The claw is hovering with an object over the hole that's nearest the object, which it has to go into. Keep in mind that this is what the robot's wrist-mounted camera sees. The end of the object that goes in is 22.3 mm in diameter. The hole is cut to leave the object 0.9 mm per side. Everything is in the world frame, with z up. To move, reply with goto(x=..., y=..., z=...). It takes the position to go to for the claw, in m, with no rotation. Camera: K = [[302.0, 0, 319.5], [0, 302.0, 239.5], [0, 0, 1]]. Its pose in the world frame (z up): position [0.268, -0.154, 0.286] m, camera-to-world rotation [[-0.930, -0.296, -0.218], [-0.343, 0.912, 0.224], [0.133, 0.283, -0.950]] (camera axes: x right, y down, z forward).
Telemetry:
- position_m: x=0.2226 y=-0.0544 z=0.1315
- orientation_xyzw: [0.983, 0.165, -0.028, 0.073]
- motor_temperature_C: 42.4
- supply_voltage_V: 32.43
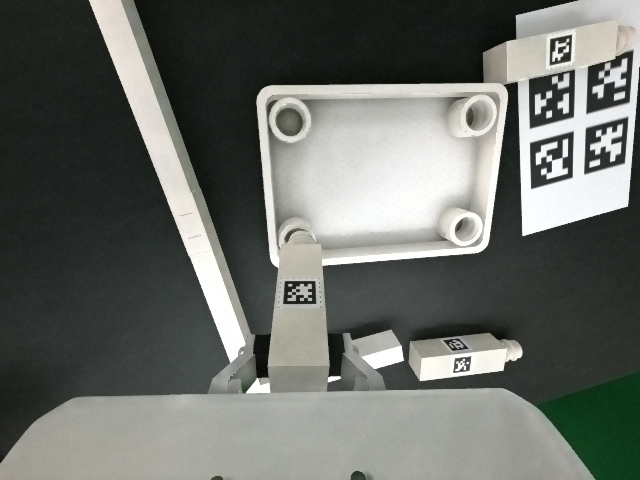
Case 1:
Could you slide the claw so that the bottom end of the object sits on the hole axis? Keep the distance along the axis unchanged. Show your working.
Now at x=0.2226 y=-0.0544 z=0.1315
Move by x=0.0009 y=0.0045 z=0.0000
x: 0.2226 + 0.0009 = 0.2235
y: -0.0544 + 0.0045 = -0.0499
z: 0.1315 + 0.0000 = 0.1315
Final answer: goto(x=0.2235, y=-0.0499, z=0.1315)
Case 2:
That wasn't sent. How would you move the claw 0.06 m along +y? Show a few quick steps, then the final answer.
Now at x=0.2226 y=-0.0544 z=0.1315
Move by x=0.0000 y=0.0600 z=0.0000
x: 0.2226 + 0.0000 = 0.2226
y: -0.0544 + 0.0600 = 0.0056
z: 0.1315 + 0.0000 = 0.1315
Final answer: goto(x=0.2226, y=0.0056, z=0.1315)
